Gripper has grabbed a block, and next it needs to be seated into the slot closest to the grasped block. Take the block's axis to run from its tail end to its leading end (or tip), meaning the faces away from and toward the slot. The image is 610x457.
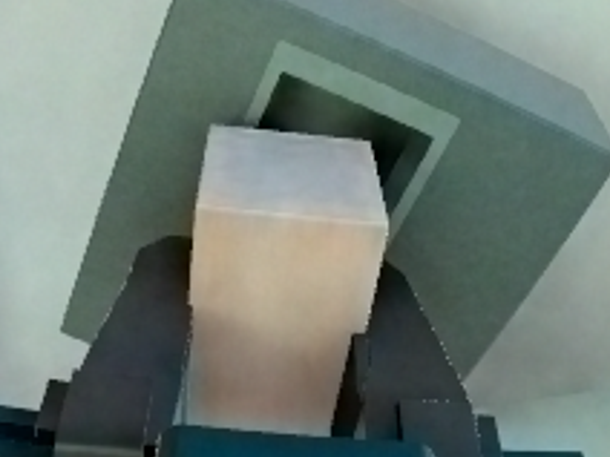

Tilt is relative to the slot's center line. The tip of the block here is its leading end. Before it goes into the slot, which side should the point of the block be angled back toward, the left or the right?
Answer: It should be angled back toward the right.

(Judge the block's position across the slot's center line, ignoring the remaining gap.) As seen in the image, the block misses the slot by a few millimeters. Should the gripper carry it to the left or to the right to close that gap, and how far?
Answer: To the right, 2.7 mm

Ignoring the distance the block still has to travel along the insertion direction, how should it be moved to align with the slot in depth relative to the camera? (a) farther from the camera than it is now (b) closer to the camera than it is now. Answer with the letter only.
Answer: b

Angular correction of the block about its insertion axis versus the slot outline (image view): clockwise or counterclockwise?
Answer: clockwise
